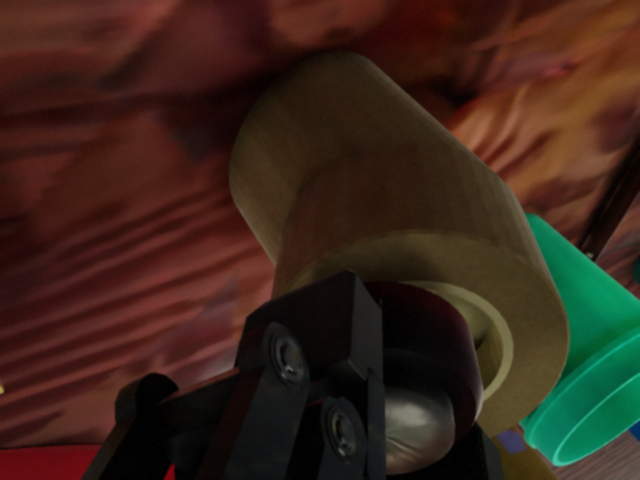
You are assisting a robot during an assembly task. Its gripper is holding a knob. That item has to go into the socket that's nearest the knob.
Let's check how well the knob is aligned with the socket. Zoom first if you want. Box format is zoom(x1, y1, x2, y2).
zoom(210, 90, 600, 480)
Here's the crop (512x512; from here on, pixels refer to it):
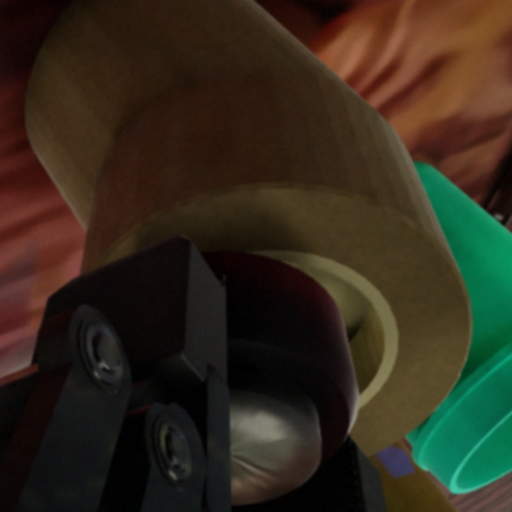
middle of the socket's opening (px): [268, 351]
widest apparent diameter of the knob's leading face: 232 px
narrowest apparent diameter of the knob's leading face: 156 px
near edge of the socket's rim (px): [261, 261]
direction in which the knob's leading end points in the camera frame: [0.10, -0.62, 0.77]
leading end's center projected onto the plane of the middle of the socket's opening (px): [225, 303]
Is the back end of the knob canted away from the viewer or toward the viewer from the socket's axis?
away
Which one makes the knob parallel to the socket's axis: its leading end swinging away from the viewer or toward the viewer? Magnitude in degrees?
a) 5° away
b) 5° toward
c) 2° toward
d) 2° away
a
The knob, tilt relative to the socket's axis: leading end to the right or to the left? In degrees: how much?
right, 4°
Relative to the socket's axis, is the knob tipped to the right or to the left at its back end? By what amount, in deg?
left, 4°
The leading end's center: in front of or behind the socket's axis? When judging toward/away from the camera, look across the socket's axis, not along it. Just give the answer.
in front
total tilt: 6°
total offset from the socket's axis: 10.4 mm
